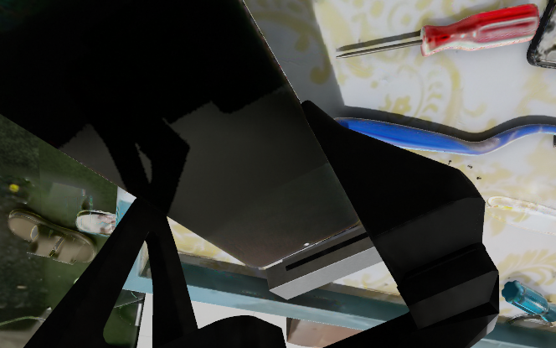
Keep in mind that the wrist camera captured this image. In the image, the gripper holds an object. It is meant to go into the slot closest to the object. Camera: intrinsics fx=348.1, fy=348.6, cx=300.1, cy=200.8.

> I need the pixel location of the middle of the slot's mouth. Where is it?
(335, 248)
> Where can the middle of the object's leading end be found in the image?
(309, 245)
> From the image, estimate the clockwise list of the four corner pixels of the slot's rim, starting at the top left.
(285, 266), (386, 223), (388, 228), (286, 271)
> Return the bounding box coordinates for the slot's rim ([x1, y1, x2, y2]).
[285, 223, 388, 271]
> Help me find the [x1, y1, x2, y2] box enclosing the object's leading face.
[263, 222, 357, 268]
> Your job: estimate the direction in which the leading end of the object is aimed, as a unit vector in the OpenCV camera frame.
[0.39, 0.47, 0.79]
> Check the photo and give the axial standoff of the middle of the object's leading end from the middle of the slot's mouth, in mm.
31.5
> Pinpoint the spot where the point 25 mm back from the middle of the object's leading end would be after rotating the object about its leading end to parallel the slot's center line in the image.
(291, 229)
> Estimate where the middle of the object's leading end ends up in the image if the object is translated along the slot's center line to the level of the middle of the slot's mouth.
(327, 262)
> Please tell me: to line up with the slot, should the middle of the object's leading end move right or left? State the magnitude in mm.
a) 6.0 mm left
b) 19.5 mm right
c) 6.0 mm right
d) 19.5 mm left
c
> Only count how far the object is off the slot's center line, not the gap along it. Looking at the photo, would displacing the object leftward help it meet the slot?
No
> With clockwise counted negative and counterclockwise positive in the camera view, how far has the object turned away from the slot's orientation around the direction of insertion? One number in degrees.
+1.7°
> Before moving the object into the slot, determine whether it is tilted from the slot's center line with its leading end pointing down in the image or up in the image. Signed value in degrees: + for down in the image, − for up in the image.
+1.3
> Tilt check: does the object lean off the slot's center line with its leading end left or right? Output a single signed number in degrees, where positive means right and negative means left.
-0.3
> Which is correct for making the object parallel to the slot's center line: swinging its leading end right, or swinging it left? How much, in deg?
0.3° right
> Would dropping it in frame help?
No
